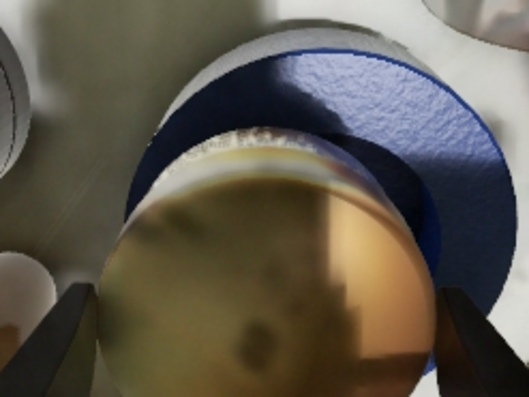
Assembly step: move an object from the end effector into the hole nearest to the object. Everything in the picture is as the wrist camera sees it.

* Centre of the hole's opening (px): (318, 251)
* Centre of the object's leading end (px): (265, 257)
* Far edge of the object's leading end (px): (274, 368)
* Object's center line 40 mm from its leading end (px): (264, 338)
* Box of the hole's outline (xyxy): [197, 132, 440, 351]
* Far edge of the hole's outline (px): (322, 352)
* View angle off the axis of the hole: 26°
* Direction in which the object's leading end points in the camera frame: [0.02, -0.43, 0.90]
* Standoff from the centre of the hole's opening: 24.8 mm
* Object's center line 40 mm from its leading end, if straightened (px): (263, 343)
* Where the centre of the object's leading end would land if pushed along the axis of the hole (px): (266, 219)
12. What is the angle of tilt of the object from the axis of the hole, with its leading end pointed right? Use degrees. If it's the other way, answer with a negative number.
0
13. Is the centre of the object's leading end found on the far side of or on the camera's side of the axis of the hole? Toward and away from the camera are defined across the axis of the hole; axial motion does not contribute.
Camera's side
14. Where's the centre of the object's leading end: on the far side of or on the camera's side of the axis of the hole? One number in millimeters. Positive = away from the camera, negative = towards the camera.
-11.2
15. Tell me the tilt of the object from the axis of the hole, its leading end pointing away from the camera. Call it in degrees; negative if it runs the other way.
2
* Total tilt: 2°
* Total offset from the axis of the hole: 18.3 mm
